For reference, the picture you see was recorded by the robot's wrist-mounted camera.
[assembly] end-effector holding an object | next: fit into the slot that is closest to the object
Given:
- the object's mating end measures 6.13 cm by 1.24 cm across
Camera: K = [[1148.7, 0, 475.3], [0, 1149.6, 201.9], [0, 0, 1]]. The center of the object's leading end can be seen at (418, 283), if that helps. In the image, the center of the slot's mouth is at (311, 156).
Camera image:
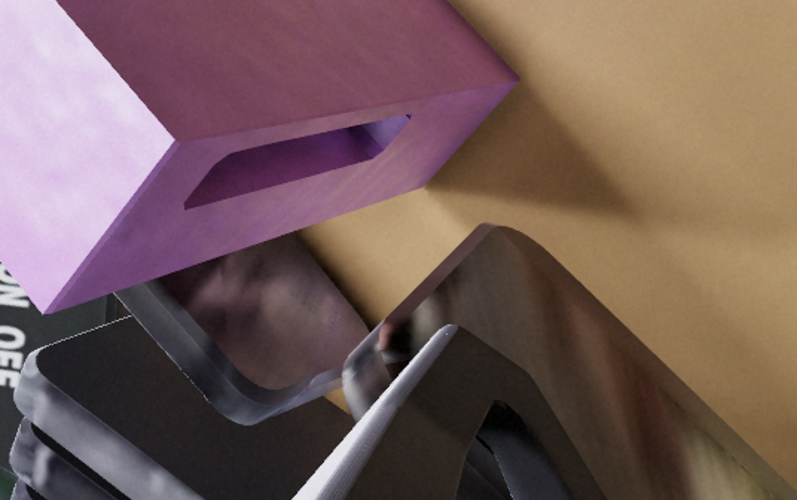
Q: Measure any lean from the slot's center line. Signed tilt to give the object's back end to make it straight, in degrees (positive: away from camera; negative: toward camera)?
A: -9°
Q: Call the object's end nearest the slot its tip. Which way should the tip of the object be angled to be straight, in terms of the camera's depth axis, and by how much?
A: Away from the camera, 9°
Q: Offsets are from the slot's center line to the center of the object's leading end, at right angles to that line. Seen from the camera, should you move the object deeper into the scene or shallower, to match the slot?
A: Deeper
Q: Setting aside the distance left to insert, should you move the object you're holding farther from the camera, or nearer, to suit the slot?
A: Farther
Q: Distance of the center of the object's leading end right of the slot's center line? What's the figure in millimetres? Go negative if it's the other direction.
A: -0.6
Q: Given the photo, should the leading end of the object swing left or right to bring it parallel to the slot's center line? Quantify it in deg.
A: right, 4°
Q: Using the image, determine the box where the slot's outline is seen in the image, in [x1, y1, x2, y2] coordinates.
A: [176, 112, 416, 212]
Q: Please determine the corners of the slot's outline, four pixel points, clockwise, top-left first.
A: (223, 152), (416, 112), (376, 158), (176, 212)
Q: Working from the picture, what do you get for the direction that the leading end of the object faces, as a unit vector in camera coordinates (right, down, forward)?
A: [-0.72, -0.70, 0.01]
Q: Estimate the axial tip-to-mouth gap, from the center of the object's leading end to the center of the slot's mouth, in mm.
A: 33.0 mm
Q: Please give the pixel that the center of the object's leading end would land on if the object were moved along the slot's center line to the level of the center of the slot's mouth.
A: (275, 120)
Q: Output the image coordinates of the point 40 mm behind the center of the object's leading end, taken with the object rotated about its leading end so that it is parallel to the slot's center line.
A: (606, 496)
